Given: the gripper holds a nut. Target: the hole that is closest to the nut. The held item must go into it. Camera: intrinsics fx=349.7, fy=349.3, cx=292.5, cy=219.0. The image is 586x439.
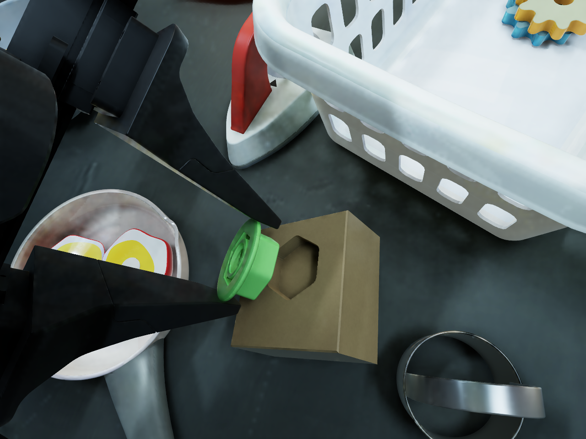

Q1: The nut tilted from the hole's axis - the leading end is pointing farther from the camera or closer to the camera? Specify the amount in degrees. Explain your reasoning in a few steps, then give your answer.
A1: If it were straight, the nut would be seen about 48° from end-on
It's seen about 70° from end-on
Its tail end leans 70 - 48 = 22° farther from the camera, so its leading end points closer to the camera
Final answer: Closer, 22°
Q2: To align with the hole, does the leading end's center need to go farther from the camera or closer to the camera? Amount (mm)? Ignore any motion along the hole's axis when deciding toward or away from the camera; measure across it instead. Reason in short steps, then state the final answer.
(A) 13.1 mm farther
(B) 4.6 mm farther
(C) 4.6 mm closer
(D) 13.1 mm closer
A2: Leading end at (263,268), hole at (292,266)
Gap along the axis ≈ 10.3 mm
Pushed straight in, it lands at (279,275)
Its miss has a component of 7.8 px farther from the camera
Scale that way ≈ 1.7 px/mm
Offset = 7.8 / 1.7 = 4.6 mm
Final answer: C
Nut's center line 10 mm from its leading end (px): (240,259)
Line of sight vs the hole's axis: 44°
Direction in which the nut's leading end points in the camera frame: [0.85, 0.39, 0.36]
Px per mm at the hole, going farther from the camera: 1.7
